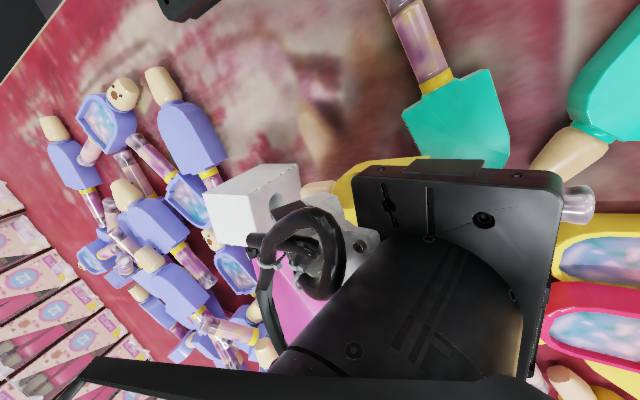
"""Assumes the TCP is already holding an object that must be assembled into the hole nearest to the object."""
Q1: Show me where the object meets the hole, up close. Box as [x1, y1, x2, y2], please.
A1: [210, 130, 360, 280]
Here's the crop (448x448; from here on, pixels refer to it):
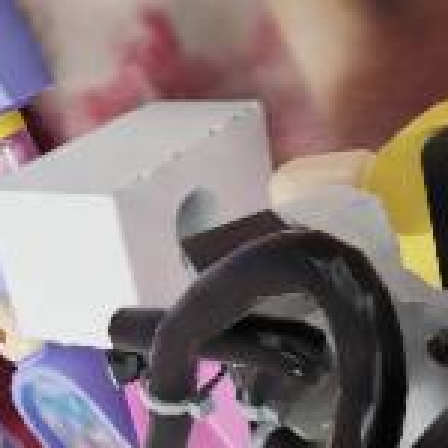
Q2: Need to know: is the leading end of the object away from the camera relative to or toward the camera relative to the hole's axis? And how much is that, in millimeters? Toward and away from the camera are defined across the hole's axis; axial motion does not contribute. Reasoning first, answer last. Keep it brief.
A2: Leading end at [285, 193], hole at [200, 233]
Gap along the axis ≈ 20.3 mm
Pushed straight in, it lands at [229, 191]
Its miss has a component of 27.1 px away from the camera
Scale that way ≈ 1.59 px/mm
Offset = 27.1 / 1.59 = 17.0 mm
Answer: away, 17.0 mm
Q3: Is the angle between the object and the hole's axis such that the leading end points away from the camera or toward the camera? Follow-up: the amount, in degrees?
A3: away, 12°
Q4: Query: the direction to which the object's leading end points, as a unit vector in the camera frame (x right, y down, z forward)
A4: [-0.83, -0.04, 0.56]
